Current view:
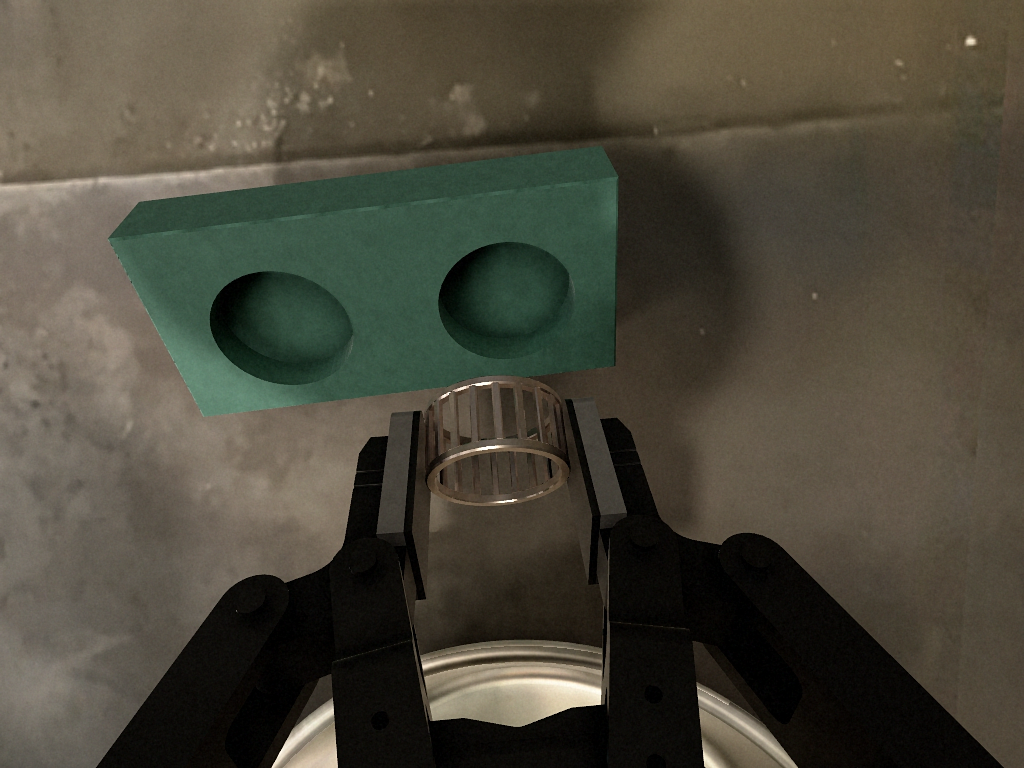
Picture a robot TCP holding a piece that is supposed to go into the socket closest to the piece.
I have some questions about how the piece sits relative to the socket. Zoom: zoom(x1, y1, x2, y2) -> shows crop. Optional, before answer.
zoom(300, 140, 680, 520)
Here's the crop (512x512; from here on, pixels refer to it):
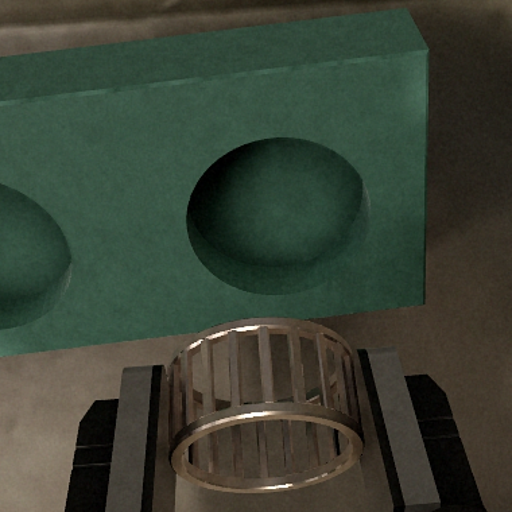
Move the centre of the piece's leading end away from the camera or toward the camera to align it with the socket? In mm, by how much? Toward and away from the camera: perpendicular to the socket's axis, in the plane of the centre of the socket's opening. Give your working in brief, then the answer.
Leading end at (260, 365), socket at (279, 221)
Gap along the axis ≈ 36.0 mm
Pushed straight in, it lands at (250, 252)
Its miss has a component of 27.4 px away from the camera
Scale that way ≈ 3.99 px/mm
Offset = 27.4 / 3.99 = 6.9 mm
Answer: Toward, 6.9 mm
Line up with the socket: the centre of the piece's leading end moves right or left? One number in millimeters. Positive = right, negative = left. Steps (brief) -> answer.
Leading end at (260, 365), socket at (279, 221)
Gap along the axis ≈ 36.0 mm
Pushed straight in, it lands at (250, 252)
Its miss has a component of 32.6 px left
Scale that way ≈ 4.76 px/mm
Offset = 32.6 / 4.76 = 6.8 mm
Answer: 6.8
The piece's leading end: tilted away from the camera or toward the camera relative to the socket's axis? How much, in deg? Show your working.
If it were straight, the piece would be seen about 42° from end-on
It's seen about 61° from end-on
Its back end leans 61 - 42 = 19° away from the camera, so its leading end points toward the camera
Answer: Toward, 19 deg
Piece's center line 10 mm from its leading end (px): (264, 415)
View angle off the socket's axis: 33 deg
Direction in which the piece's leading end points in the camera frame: [-0.08, -0.85, 0.52]
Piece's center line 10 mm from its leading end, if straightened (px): (264, 404)
